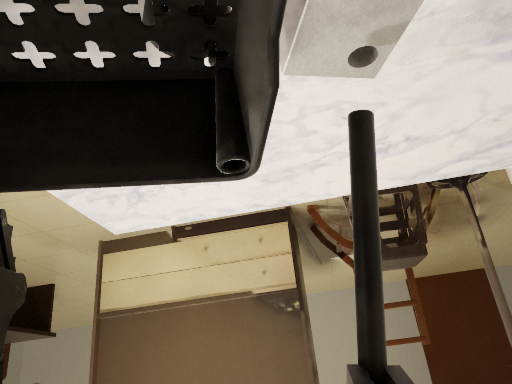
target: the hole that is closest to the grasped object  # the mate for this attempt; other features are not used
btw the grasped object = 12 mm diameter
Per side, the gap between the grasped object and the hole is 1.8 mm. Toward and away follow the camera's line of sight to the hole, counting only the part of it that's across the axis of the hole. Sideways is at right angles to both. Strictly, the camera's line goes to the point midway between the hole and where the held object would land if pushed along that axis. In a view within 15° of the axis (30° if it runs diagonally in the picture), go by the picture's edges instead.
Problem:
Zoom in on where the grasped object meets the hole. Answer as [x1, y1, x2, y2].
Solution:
[240, 40, 450, 250]
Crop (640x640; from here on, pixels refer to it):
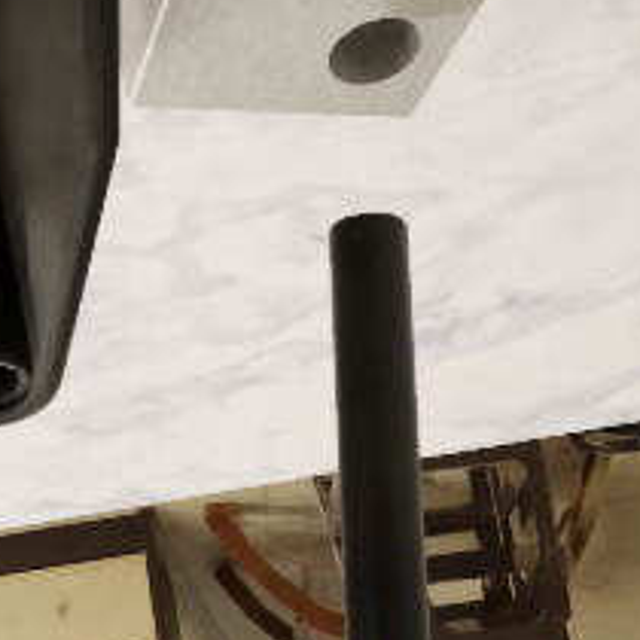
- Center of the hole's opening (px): [374, 52]
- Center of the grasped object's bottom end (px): [367, 226]
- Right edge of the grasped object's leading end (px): [407, 221]
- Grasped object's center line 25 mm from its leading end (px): [374, 381]
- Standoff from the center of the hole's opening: 35.5 mm
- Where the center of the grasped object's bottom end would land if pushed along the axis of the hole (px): [322, 52]
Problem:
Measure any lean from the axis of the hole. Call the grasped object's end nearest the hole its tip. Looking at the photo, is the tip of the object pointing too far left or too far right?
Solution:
It's pointing too far right.
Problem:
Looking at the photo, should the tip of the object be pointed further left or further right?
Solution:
It should be pointed further left.
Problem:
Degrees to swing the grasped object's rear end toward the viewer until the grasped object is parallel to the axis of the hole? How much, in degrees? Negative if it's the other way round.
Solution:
12
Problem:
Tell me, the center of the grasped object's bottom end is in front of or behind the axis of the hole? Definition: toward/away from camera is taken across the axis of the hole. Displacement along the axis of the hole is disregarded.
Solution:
In front
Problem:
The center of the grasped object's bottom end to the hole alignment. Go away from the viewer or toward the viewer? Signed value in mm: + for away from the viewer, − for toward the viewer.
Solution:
4.3
